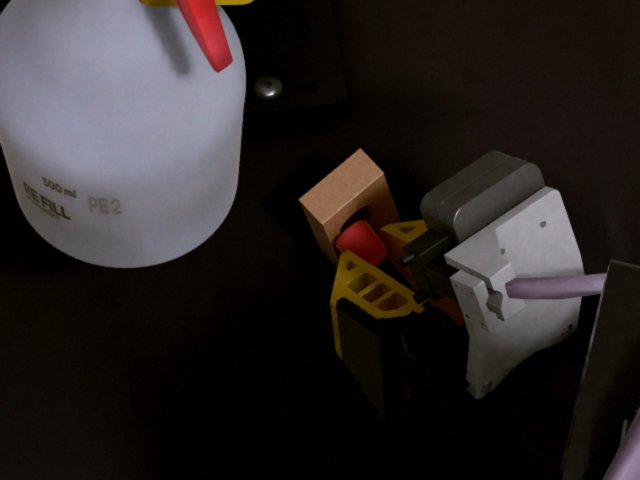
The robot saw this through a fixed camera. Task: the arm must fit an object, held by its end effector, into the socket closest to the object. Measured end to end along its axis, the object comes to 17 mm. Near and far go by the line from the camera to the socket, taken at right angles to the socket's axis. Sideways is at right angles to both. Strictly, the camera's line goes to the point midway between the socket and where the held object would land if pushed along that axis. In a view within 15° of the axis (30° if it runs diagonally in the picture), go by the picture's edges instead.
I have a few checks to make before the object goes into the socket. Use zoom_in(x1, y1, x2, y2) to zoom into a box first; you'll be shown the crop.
zoom_in(290, 170, 400, 280)
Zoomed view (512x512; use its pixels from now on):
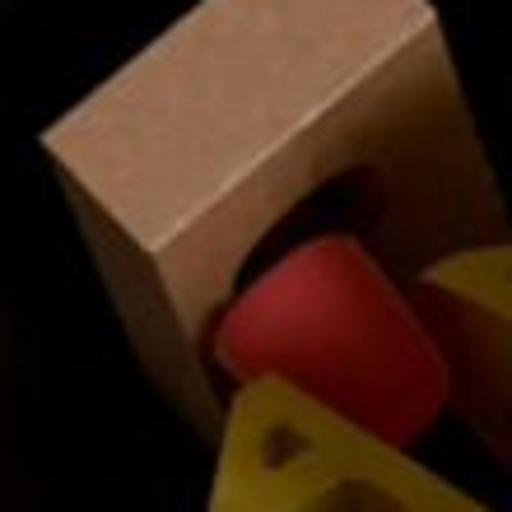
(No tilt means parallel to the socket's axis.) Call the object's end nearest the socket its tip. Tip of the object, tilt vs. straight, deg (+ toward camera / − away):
3°
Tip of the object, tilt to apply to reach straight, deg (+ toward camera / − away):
-3°
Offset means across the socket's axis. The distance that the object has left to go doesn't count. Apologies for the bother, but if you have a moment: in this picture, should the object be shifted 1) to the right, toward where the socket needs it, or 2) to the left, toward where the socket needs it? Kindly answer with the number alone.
1
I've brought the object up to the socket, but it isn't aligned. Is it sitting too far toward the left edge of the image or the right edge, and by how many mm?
The left edge, 5 mm
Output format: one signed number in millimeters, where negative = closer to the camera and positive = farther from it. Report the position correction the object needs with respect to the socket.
4
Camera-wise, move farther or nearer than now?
Farther
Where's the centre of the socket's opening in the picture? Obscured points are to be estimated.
[311, 242]
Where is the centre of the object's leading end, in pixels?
[282, 294]
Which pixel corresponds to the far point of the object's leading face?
[303, 316]
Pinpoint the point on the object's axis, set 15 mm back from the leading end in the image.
[386, 414]
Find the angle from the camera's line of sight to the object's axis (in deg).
71°
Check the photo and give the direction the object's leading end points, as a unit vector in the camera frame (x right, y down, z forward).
[-0.62, -0.71, 0.34]
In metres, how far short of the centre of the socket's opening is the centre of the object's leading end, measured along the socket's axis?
0.003 m
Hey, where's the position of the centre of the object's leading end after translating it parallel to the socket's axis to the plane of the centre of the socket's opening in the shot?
[257, 268]
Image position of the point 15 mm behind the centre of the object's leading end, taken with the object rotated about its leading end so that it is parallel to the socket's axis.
[389, 408]
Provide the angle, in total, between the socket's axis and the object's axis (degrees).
4°
